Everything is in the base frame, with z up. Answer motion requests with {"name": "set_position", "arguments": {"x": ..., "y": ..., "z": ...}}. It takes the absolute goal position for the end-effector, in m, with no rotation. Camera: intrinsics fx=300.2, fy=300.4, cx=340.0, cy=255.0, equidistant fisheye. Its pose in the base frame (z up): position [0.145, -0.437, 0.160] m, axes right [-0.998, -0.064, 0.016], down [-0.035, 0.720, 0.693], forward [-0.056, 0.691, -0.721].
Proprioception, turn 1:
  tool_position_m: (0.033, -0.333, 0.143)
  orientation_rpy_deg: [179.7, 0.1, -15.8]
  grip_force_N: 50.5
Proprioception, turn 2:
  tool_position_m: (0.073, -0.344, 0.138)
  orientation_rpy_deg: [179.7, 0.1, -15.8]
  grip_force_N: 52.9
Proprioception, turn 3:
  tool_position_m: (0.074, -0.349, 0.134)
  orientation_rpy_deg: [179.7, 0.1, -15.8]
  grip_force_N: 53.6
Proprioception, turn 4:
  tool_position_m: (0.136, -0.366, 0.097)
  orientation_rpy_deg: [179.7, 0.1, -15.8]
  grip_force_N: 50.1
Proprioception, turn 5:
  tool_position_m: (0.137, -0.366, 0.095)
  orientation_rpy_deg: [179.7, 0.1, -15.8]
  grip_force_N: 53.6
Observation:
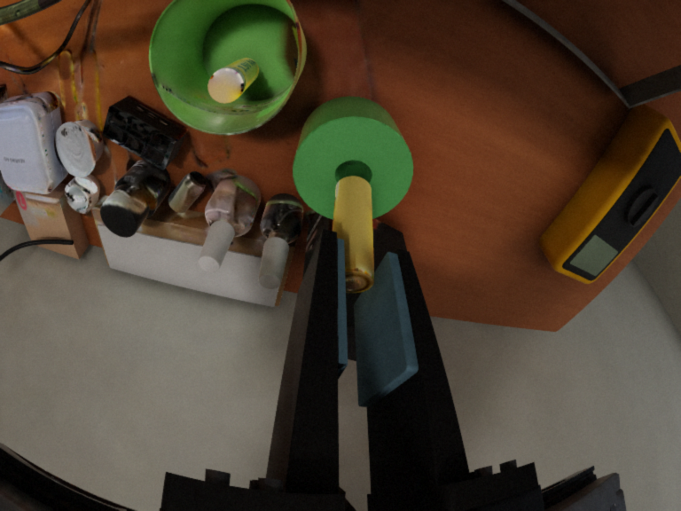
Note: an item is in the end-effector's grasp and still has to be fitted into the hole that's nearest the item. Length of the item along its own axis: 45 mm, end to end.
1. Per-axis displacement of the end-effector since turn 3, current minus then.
(0.063, -0.017, -0.039)
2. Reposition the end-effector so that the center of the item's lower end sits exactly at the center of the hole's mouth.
{"name": "set_position", "arguments": {"x": 0.136, "y": -0.362, "z": 0.077}}
